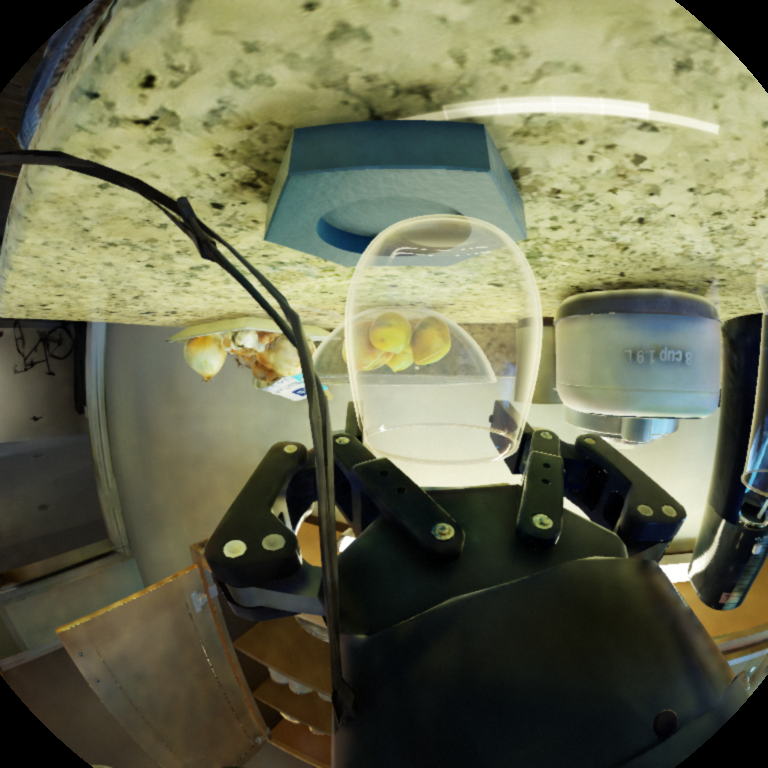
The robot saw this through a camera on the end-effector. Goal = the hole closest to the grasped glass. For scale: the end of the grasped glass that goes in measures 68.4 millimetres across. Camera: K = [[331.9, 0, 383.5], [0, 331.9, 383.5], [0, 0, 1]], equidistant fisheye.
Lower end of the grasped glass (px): (443, 234)
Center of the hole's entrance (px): (393, 232)
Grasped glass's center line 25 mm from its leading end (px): (443, 288)
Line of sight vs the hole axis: 67°
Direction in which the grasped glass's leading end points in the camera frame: [0.01, -1.00, -0.09]
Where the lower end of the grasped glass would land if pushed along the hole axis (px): (442, 228)
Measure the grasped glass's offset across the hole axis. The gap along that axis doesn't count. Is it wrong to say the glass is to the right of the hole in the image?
No
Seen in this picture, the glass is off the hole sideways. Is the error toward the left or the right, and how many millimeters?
Toward the right, 21.9 mm
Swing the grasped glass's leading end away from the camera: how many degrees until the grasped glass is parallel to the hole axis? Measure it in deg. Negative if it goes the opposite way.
2
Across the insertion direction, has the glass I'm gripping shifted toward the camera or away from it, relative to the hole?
It has shifted toward the camera.
